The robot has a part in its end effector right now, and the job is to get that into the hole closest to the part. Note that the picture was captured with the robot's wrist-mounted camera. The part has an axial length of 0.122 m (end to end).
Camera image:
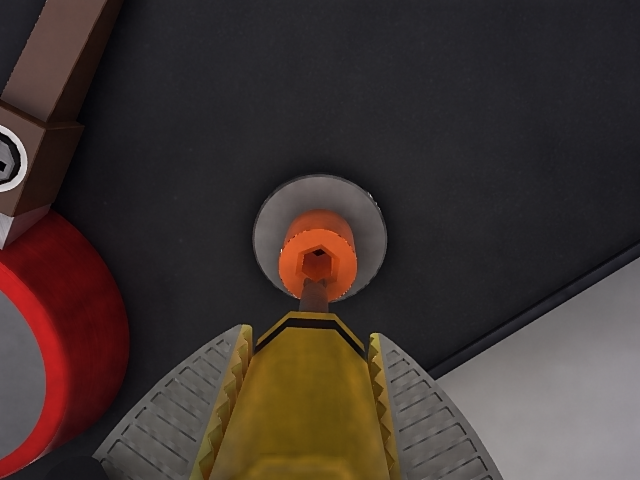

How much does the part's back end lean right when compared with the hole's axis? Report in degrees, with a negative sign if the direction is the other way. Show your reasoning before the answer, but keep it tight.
Leading end at [315, 287]
50 mm back along its center line: [311, 338]
If it were straight, that would be at [309, 358]
The difference has a component of 0.5 px right
At about 3.84 px/mm, that's 0.5 / 3.84 = 0.1 mm
Its back end leans asin(0.1 / 50) = 0° that way
=> 0
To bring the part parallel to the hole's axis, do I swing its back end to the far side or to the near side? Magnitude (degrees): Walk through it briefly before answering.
If it were straight, the part would be seen about 22° from end-on
It's seen about 15° from end-on
Its back end leans 22 - 15 = 7° to the near side, so its leading end points to the far side
=> 7 deg to the far side
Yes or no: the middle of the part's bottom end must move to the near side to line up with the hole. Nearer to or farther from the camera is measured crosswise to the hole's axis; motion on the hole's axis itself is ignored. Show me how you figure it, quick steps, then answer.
Leading end at [315, 287], hole at [317, 267]
Gap along the axis ≈ 2.0 mm
Pushed straight in, it lands at [315, 285]
Its miss has a component of 18.4 px to the far side
Scale that way ≈ 2.63 px/mm
Offset = 18.4 / 2.63 = 7.0 mm
=> Yes
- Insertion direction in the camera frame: [0.02, -0.28, 0.96]
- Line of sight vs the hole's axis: 19 deg
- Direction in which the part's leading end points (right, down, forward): [0.01, -0.17, 0.99]
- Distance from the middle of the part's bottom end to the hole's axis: 7.0 mm
